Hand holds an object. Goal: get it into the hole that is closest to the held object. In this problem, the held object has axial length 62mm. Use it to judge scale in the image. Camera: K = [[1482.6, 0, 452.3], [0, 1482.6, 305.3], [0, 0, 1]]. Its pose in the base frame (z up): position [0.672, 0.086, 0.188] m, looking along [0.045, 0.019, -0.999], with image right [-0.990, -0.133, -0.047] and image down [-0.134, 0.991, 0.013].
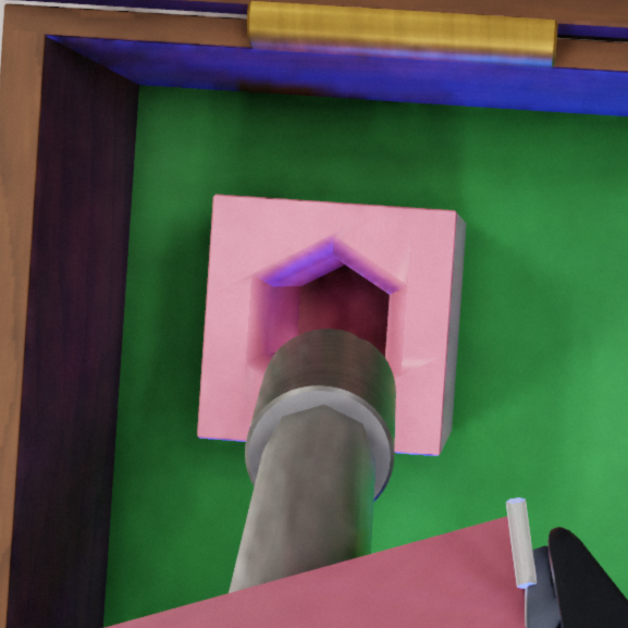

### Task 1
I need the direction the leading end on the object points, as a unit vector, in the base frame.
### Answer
[0.11, -0.28, -0.95]
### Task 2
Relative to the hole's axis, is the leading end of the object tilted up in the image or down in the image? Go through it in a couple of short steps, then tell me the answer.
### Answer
Leading end at [329, 391]
30 mm back along its center line: [305, 554]
If it were straight, that would be at [269, 423]
The difference has a component of 133.8 px down in the image
At about 15.26 px/mm, that's 133.8 / 15.26 = 8.8 mm
Its back end leans asin(8.8 / 30) = 17° that way, so its leading end points up in the image
So: up
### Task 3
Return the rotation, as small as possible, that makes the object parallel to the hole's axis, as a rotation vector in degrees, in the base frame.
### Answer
[16, 6, 0]
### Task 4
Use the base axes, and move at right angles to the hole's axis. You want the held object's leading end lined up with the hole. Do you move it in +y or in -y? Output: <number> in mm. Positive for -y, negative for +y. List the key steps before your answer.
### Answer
Move right ≈ -4.3 mm, along [-0.99, -0.13, 0.00]
Move down in the image ≈ -4.8 mm, along [-0.13, 0.99, 0.00]
y: -4.3 × -0.13 + -4.8 × 0.99 = -4.2 mm
So: +4.2
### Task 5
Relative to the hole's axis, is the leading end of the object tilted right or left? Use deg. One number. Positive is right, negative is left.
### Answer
-4
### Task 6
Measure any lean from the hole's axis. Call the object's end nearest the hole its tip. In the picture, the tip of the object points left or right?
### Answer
left
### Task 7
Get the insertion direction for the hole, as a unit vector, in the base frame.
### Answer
[0.00, 0.00, -1.00]
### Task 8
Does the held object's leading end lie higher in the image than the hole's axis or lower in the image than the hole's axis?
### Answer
lower
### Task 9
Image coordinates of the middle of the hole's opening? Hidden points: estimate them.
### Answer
[326, 325]
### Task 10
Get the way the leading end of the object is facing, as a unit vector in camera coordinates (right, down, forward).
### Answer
[-0.03, -0.30, 0.95]
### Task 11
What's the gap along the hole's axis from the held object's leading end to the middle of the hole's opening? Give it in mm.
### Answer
Hard to tell when looking along the axis: about 23 to 40 mm. A side view would help.
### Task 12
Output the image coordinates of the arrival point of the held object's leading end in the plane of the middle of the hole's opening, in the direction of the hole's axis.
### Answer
[366, 370]
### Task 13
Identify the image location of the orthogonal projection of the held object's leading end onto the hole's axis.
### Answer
[279, 334]
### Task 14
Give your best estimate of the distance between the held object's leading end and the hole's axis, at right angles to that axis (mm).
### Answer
6.4 mm
